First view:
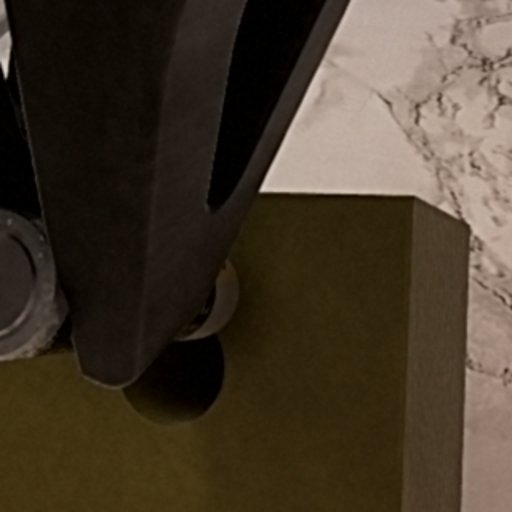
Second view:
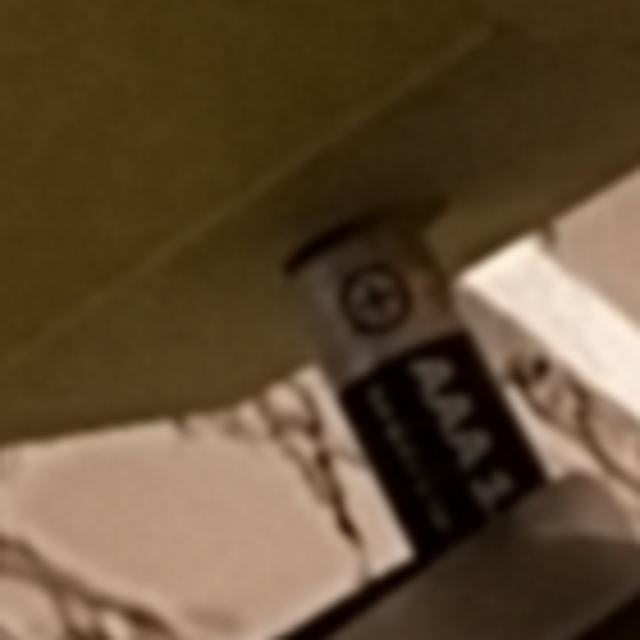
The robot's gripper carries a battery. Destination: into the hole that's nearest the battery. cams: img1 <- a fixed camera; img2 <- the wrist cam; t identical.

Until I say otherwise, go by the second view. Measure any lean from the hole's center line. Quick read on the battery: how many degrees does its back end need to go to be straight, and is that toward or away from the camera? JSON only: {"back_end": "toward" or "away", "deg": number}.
{"back_end": "away", "deg": 3}
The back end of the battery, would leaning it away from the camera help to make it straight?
Yes
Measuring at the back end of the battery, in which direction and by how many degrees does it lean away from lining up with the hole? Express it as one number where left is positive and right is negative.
-4°
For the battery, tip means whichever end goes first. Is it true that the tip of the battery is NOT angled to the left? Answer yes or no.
no
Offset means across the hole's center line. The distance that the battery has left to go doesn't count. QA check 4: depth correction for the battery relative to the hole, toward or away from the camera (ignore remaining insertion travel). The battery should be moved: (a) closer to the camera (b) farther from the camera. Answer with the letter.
b
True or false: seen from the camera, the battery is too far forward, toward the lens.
True
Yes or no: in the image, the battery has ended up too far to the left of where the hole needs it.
Yes
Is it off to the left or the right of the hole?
left
